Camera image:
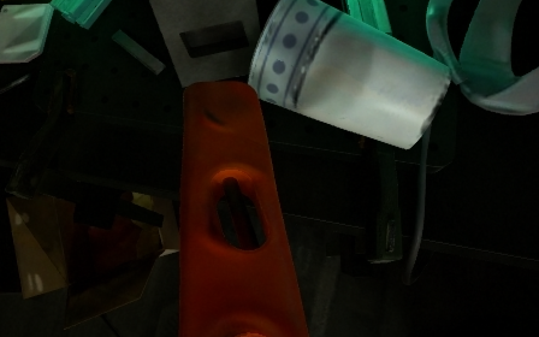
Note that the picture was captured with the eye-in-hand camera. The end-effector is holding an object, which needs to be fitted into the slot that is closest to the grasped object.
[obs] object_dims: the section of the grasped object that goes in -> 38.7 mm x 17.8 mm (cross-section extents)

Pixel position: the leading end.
[220, 92]
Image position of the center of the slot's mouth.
[214, 40]
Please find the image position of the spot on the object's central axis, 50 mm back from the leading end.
[227, 167]
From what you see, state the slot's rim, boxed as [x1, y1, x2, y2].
[179, 20, 249, 58]
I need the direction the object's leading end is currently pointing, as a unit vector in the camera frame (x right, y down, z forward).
[-0.08, -0.78, 0.62]
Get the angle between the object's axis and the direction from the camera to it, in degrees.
41°
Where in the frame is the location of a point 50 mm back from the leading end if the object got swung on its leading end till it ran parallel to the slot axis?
[226, 168]
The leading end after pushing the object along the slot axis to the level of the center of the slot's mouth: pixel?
[216, 40]
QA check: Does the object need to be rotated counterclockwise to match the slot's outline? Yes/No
Yes
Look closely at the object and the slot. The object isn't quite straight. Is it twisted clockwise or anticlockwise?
clockwise
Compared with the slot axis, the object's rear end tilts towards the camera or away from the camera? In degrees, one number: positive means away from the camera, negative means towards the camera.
0
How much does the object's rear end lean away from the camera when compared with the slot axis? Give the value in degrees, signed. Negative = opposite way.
0
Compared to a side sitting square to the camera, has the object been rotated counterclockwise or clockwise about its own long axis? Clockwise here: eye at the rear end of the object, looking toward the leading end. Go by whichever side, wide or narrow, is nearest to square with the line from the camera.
clockwise
